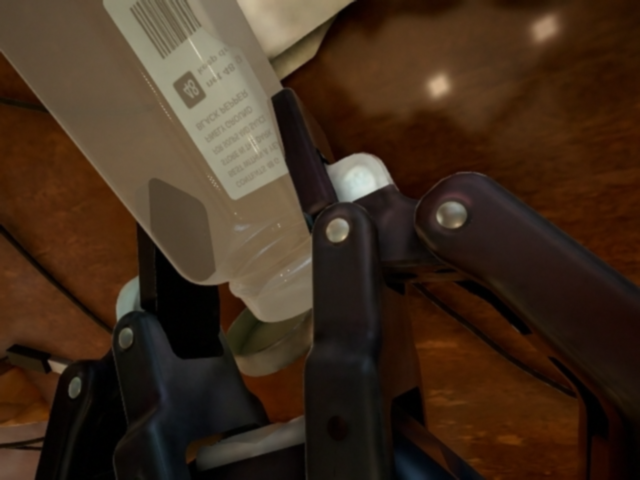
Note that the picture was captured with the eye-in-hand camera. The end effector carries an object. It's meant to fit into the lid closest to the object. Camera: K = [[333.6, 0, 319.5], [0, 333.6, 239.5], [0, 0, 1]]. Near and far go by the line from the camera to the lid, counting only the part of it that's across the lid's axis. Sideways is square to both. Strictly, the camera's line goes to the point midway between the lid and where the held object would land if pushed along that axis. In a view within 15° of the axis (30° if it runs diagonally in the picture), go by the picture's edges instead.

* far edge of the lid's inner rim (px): (263, 295)
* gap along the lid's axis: 12.2 mm
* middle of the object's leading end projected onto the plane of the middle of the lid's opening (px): (320, 309)
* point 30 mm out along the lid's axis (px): (228, 250)
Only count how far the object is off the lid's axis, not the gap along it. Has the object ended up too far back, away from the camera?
No
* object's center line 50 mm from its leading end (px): (212, 142)
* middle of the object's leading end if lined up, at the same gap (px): (255, 288)
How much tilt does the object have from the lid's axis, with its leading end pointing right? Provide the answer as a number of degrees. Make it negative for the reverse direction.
-0.2
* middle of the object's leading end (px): (301, 281)
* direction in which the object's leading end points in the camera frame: [0.47, 0.81, 0.35]
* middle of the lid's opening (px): (272, 312)
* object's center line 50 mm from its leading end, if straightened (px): (211, 143)
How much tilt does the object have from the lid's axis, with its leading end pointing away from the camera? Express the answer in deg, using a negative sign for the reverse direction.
+3.0
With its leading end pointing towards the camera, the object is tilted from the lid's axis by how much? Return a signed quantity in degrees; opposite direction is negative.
-3.0
